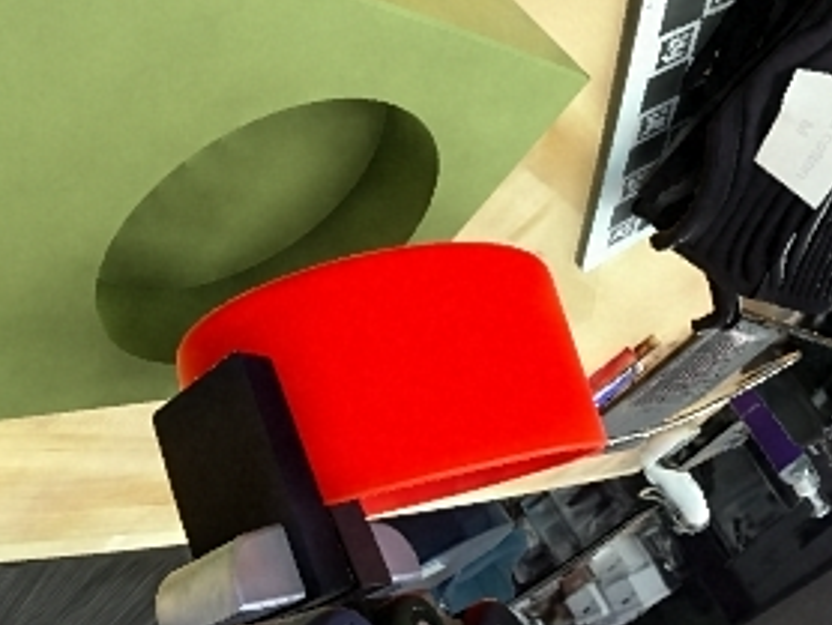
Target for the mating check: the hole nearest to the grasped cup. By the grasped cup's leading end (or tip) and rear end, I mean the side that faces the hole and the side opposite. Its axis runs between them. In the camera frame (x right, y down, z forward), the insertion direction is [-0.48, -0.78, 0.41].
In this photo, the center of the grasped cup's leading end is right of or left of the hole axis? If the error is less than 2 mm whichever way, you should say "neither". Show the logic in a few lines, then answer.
Leading end at (362,314), hole at (276,247)
Gap along the axis ≈ 19.7 mm
Pushed straight in, it lands at (313,237)
Its miss has a component of 37.0 px right
Scale that way ≈ 5.16 px/mm
Offset = 37.0 / 5.16 = 7.2 mm
Answer: right
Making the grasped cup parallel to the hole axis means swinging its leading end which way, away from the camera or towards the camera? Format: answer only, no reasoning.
away
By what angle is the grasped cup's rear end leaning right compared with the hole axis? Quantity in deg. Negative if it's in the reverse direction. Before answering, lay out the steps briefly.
Leading end at (362,314)
30 mm back along its center line: (400,471)
If it were straight, that would be at (447,447)
The difference has a component of 52.7 px left
At about 5.7 px/mm, that's 52.7 / 5.7 = 9.2 mm
Its rear end leans asin(9.2 / 30) = 18° that way, so its leading end points right
Answer: -18
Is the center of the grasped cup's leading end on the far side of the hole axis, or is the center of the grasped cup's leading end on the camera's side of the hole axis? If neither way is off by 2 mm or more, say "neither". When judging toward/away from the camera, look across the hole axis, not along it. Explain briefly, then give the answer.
Leading end at (362,314), hole at (276,247)
Gap along the axis ≈ 19.7 mm
Pushed straight in, it lands at (313,237)
Its miss has a component of 11.3 px away from the camera
Scale that way ≈ 2.68 px/mm
Offset = 11.3 / 2.68 = 4.2 mm
Answer: far side
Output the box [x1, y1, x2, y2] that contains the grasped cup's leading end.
[178, 236, 543, 370]
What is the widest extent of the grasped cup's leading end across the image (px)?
374 px
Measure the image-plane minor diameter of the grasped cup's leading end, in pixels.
105 px
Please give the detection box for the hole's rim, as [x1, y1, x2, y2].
[95, 98, 439, 363]
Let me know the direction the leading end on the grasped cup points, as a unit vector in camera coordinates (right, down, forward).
[-0.22, -0.94, 0.25]
